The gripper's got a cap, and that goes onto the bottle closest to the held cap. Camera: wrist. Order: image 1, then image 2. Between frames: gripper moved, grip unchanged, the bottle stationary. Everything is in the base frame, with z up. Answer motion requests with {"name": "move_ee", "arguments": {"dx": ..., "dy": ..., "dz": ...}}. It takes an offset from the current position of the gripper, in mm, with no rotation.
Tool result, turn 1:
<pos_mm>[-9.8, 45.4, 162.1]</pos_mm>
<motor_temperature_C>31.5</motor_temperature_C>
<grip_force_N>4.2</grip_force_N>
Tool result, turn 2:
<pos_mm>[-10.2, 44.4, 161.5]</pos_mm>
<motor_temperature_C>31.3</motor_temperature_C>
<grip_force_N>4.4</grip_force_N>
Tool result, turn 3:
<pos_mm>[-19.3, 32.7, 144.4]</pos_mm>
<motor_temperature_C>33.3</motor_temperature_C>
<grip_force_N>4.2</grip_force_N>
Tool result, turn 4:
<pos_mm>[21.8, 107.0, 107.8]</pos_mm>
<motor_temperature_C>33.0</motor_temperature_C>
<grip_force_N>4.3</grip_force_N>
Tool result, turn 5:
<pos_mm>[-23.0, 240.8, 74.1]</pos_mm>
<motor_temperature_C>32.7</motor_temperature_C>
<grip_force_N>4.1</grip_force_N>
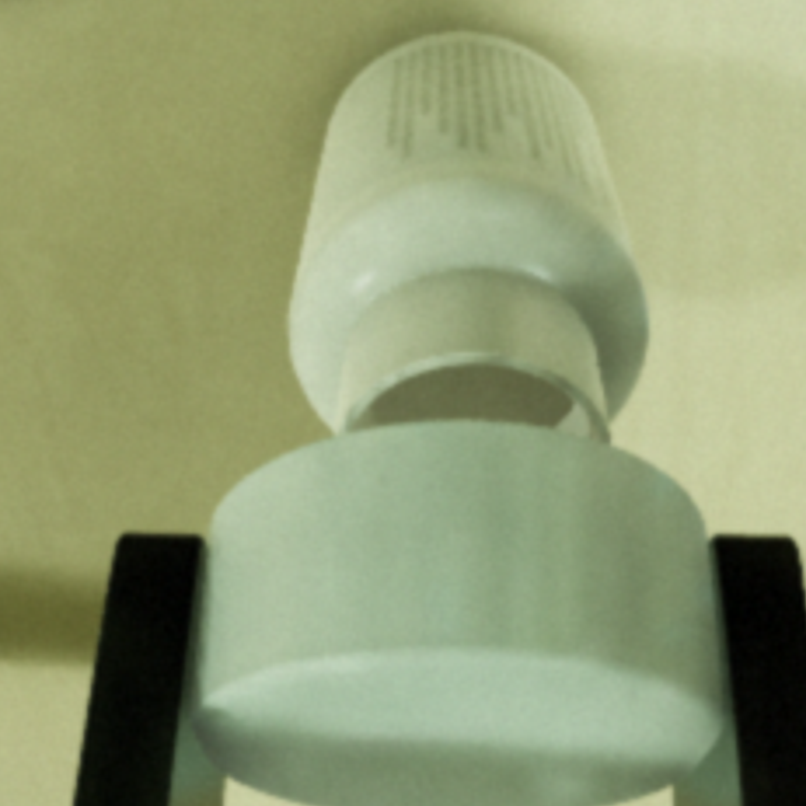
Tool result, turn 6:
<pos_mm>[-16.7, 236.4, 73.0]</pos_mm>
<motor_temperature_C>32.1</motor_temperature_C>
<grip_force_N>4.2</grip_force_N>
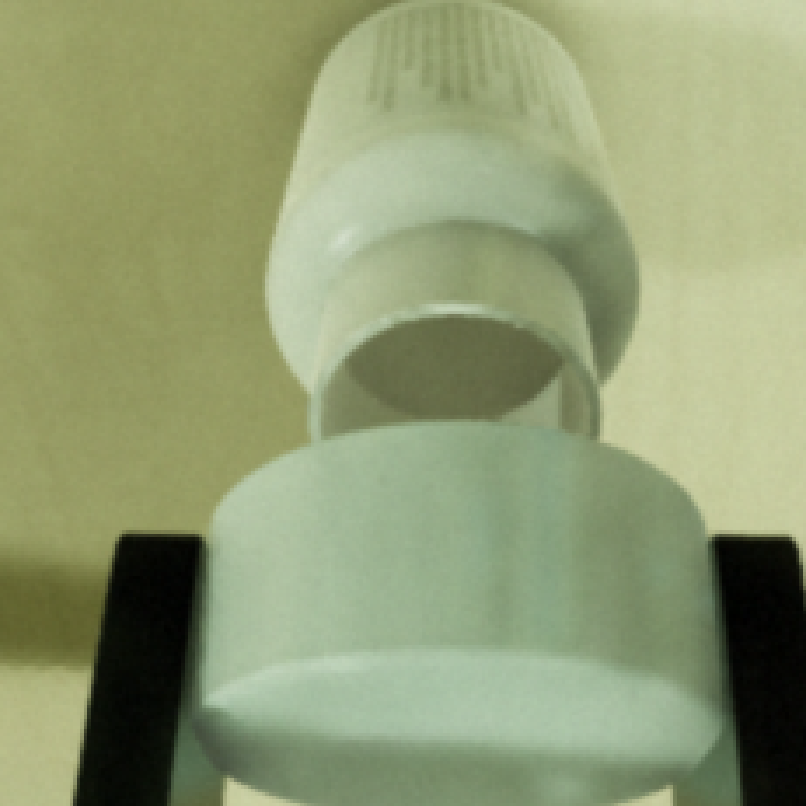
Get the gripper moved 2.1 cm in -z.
{"name": "move_ee", "arguments": {"dx": 0.0, "dy": 0.0, "dz": -21.0}}
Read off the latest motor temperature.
32.1 C
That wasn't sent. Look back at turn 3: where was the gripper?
[-19.3, 32.7, 144.4]
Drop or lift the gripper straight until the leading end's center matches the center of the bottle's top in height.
{"name": "move_ee", "arguments": {"dx": 0.0, "dy": 0.0, "dz": -29.2}}
